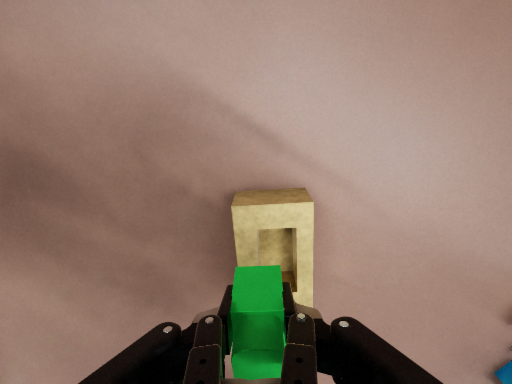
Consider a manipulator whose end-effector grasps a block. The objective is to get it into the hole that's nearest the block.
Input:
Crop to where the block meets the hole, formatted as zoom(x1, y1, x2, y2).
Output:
zoom(150, 174, 360, 384)
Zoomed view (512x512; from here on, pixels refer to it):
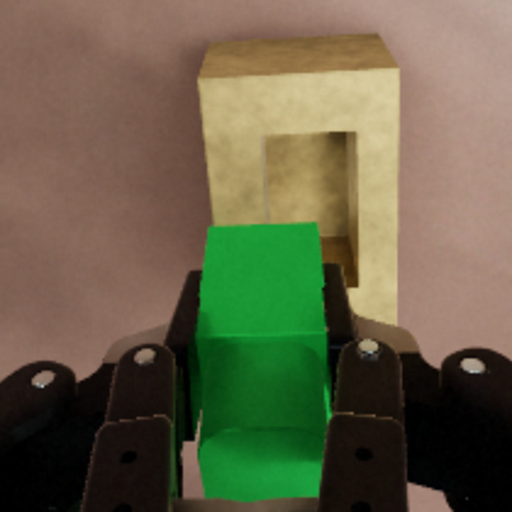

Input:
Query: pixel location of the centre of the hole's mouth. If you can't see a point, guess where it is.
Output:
x=312, y=215

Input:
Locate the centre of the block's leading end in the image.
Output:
x=268, y=303

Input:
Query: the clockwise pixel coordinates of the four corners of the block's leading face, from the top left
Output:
x=208, y=225, x=317, y=221, x=321, y=371, x=226, y=374

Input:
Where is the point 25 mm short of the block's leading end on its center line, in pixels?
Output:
x=268, y=380

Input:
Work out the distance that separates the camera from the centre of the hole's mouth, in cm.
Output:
20.8 cm

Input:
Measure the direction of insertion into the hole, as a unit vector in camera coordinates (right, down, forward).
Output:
[0.02, -0.32, 0.95]

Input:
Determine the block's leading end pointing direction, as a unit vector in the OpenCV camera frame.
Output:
[0.02, -0.40, 0.91]

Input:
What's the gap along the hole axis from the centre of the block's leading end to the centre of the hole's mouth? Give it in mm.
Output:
28.7 mm

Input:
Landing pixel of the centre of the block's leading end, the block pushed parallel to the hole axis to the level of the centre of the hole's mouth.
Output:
x=269, y=243

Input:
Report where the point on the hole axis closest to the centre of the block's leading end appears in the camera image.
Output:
x=318, y=272

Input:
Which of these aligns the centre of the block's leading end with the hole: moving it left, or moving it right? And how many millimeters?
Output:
15.6 mm right

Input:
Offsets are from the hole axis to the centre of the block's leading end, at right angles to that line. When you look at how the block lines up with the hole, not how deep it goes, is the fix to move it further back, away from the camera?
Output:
No

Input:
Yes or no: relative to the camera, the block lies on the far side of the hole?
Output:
Yes

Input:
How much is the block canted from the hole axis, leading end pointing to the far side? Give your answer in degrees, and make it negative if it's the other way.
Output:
-5

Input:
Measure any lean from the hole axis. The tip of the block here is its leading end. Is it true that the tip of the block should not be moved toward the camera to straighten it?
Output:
Yes

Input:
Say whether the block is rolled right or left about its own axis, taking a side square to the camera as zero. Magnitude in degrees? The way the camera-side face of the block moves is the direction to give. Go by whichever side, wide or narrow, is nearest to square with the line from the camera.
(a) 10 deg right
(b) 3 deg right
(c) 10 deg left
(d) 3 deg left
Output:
d

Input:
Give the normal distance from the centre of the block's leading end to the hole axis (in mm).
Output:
19.0

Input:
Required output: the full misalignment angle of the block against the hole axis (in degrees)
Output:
5
